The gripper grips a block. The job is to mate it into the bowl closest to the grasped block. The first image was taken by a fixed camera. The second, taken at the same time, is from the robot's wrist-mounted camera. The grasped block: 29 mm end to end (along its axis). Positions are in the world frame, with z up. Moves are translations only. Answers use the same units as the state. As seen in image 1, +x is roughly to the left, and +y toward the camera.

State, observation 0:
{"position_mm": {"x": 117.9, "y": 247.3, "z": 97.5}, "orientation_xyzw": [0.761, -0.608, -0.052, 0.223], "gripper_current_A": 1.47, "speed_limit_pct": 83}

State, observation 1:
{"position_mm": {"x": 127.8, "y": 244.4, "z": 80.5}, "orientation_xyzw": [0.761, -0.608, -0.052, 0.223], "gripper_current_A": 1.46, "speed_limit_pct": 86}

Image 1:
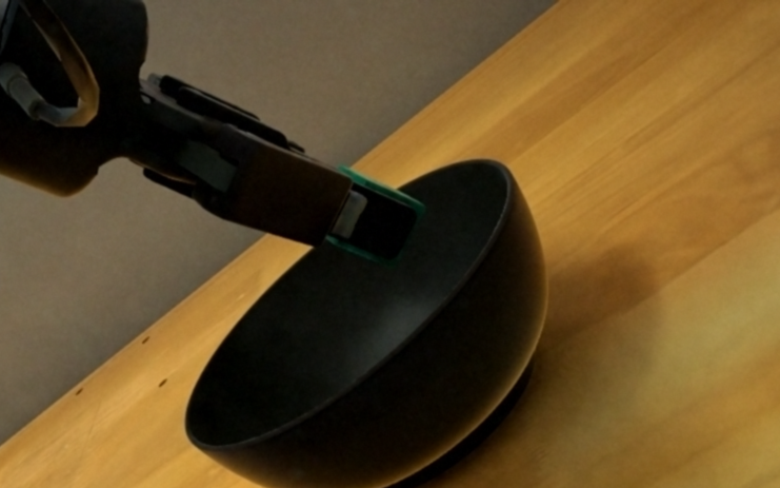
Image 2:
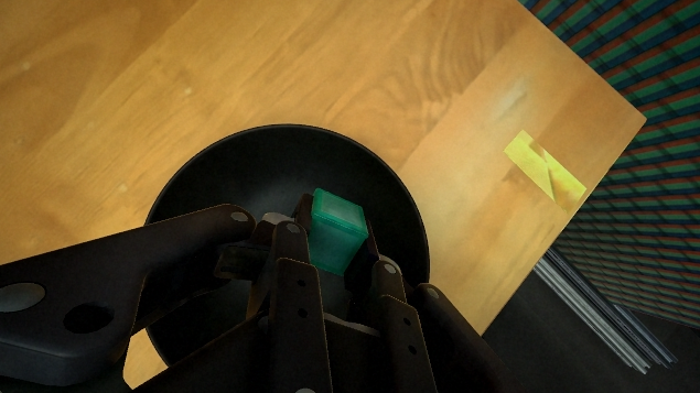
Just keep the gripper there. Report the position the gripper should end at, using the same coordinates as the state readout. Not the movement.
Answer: {"x": 127.8, "y": 244.4, "z": 80.5}
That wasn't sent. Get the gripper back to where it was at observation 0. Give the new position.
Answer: {"x": 117.9, "y": 247.3, "z": 97.5}
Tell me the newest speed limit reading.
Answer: 86%
